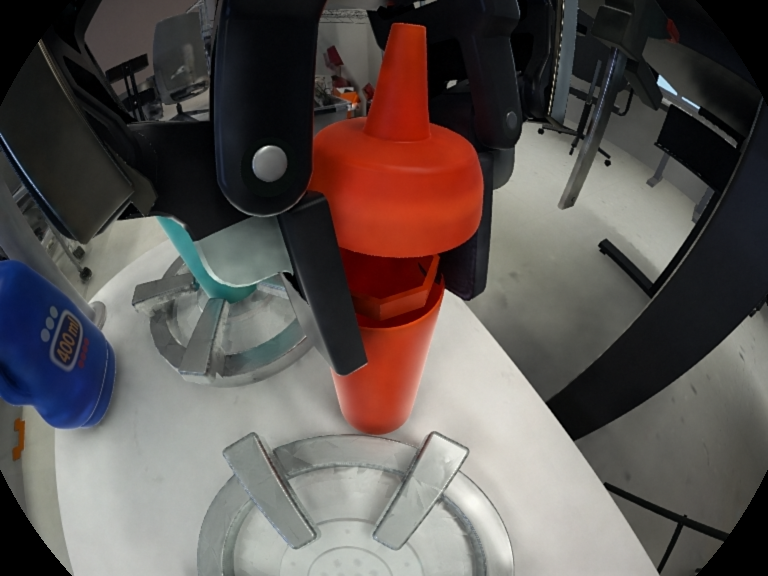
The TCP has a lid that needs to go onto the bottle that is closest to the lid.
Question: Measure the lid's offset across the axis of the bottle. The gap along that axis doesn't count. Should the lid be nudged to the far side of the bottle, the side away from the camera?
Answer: Yes
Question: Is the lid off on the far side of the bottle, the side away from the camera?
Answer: No
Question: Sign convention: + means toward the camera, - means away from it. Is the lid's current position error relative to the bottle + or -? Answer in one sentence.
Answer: The error is +.
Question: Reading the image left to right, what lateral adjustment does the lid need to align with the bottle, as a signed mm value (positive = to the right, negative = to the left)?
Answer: -1.8 mm
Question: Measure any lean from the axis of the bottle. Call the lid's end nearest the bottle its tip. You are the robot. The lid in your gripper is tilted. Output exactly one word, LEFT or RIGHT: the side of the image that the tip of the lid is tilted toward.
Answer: LEFT
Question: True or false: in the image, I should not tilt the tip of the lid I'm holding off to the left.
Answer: True
